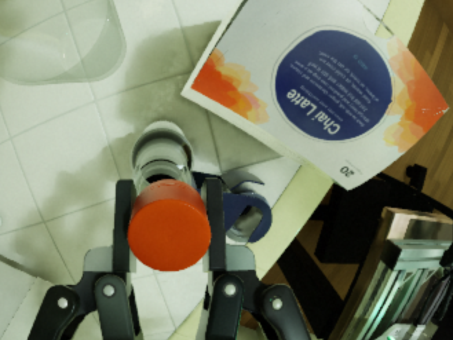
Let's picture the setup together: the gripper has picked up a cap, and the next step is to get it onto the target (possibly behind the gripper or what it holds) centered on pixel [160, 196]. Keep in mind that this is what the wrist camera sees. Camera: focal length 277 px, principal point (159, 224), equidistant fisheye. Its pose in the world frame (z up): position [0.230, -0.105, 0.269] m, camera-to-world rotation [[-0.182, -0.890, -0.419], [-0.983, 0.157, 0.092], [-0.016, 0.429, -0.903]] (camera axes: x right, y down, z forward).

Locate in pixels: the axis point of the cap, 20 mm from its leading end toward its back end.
(169, 235)
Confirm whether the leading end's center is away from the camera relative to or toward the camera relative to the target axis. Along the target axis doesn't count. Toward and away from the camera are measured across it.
away
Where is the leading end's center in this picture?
(169, 213)
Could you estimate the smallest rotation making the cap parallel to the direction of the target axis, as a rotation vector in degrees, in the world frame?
[1, 2, 0]
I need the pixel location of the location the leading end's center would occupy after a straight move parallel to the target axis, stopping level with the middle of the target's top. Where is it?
(168, 207)
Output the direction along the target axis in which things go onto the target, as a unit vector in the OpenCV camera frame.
[0.02, -0.43, 0.90]
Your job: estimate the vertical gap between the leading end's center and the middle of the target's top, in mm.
7.5 mm
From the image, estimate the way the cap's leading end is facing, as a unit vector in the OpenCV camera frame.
[0.03, -0.46, 0.89]
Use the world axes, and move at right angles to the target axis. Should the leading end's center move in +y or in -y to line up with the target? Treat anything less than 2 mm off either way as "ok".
+y
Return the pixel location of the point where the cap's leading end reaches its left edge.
(133, 213)
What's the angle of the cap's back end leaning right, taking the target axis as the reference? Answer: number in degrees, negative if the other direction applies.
-1
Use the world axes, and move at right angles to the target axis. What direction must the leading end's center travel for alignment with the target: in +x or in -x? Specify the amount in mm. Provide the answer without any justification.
+x, 6.0 mm
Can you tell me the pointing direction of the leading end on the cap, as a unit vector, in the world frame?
[0.03, -0.02, -1.00]
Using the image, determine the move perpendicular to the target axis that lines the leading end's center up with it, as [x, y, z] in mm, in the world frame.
[6.0, 2.8, 0.0]
